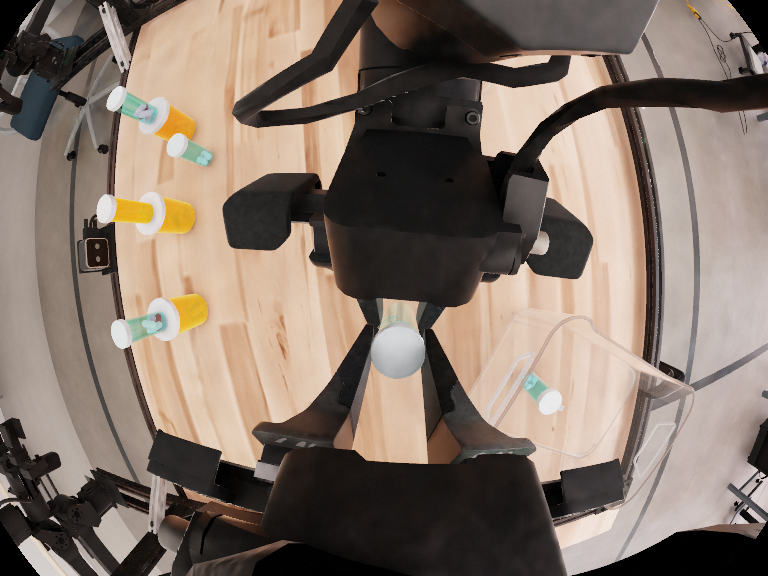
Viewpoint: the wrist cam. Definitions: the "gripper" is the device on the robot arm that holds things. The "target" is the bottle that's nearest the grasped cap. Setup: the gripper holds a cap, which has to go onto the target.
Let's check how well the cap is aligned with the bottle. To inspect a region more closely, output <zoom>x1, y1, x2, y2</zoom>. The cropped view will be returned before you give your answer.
<zoom>340, 280, 440, 380</zoom>
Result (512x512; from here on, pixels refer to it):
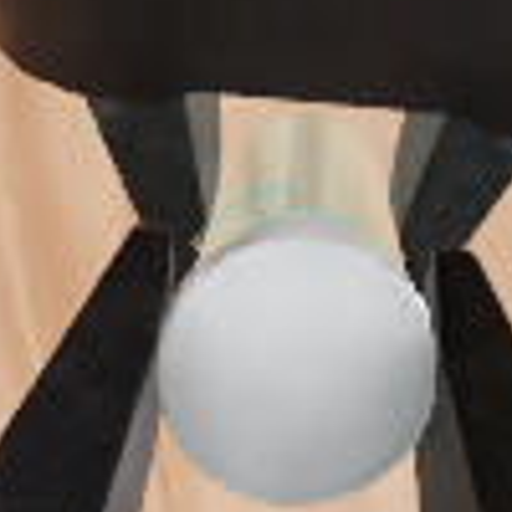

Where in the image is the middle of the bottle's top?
(299, 316)

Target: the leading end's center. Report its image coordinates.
(296, 357)

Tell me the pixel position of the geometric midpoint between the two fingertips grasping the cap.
(299, 271)

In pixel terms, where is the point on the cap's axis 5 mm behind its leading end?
(297, 370)

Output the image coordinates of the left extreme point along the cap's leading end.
(158, 356)

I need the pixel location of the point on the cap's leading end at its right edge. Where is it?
(433, 355)

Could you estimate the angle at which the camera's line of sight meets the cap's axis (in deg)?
15

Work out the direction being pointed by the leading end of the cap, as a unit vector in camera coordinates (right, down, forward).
[0.03, -0.06, 1.00]

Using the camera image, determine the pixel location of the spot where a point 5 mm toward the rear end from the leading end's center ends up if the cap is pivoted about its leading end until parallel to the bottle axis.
(296, 373)

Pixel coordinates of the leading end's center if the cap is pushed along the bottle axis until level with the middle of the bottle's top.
(296, 331)

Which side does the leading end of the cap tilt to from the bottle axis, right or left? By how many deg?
1° left

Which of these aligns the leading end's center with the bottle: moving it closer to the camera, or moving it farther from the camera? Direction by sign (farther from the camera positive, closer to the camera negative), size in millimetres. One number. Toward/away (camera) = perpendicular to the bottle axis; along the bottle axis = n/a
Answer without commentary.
-1.6

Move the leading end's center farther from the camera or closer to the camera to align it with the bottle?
closer

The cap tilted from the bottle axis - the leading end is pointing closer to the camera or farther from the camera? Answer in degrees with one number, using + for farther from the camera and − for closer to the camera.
3
